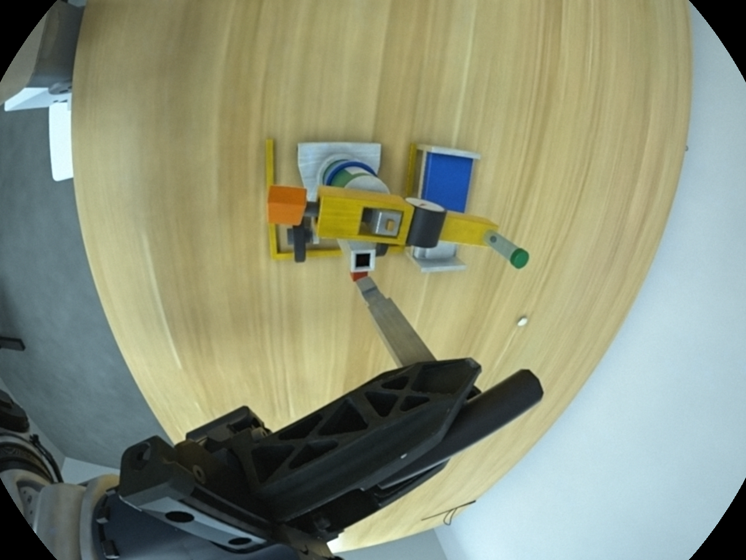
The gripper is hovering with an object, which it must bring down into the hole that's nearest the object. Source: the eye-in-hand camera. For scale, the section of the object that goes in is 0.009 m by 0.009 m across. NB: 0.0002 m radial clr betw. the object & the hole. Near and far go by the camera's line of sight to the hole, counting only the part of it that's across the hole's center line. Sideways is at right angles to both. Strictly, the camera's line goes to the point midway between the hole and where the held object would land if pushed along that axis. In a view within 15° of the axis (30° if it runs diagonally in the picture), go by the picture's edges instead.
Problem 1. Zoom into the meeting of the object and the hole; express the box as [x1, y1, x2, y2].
[310, 240, 410, 340]
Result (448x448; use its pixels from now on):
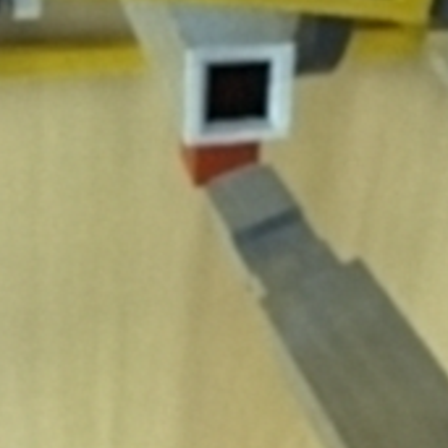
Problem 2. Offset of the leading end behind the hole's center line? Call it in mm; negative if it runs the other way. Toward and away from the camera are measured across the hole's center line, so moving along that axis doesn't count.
+2
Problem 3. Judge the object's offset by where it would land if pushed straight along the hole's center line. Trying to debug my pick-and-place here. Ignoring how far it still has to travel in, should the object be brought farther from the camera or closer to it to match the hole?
Closer
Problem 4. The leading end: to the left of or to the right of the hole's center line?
left
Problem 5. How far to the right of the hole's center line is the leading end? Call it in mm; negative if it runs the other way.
-6
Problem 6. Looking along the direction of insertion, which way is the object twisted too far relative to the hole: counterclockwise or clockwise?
counterclockwise
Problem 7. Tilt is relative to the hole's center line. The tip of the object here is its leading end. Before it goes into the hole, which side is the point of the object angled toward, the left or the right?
It's angled toward the left.
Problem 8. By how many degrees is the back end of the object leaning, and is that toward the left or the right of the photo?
4°, toward the right.
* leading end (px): [237, 191]
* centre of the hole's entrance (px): [240, 94]
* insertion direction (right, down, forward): [-0.27, -0.49, 0.83]
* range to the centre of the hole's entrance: 18.0 cm
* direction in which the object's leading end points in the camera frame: [-0.32, -0.45, 0.83]
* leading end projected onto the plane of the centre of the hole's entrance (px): [205, 127]
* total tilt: 4°
